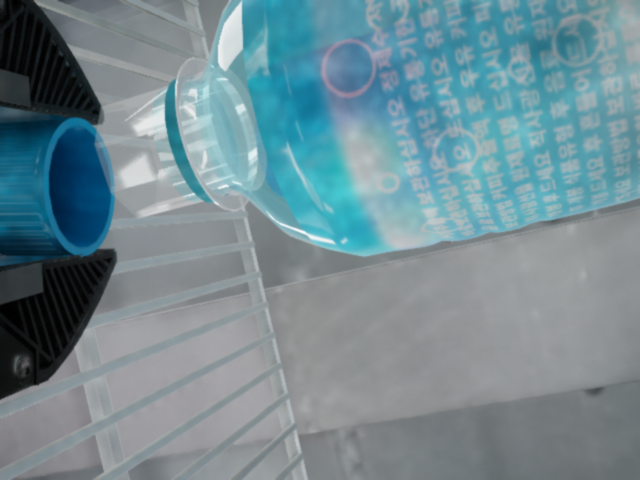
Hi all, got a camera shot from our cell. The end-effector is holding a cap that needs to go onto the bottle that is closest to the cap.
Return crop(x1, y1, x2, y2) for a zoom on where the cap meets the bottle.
crop(0, 10, 310, 320)
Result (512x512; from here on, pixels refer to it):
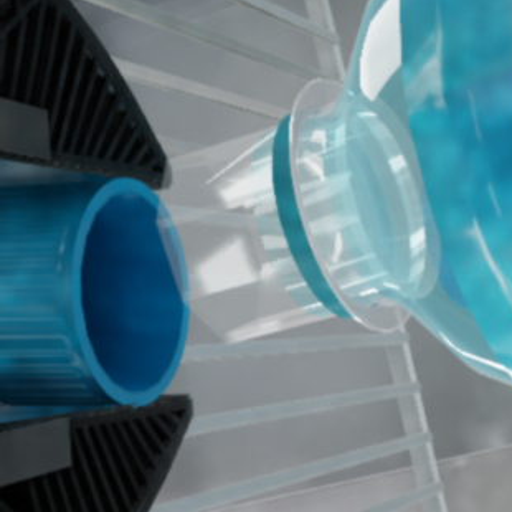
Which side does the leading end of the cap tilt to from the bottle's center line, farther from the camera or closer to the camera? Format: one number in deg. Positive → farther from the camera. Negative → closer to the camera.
3
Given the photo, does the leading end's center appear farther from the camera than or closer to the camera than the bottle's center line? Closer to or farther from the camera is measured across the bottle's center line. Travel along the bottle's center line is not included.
farther
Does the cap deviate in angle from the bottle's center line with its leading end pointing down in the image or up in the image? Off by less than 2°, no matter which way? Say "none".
down
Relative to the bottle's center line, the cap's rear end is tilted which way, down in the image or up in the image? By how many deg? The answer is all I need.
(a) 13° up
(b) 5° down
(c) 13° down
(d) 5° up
a
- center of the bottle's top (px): (215, 248)
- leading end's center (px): (136, 293)
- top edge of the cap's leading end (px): (121, 176)
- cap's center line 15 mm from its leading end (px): (38, 296)
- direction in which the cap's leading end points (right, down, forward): [0.98, -0.02, -0.20]
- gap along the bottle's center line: 16 mm
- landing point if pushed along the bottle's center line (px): (238, 264)
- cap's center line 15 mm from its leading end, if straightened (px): (47, 318)
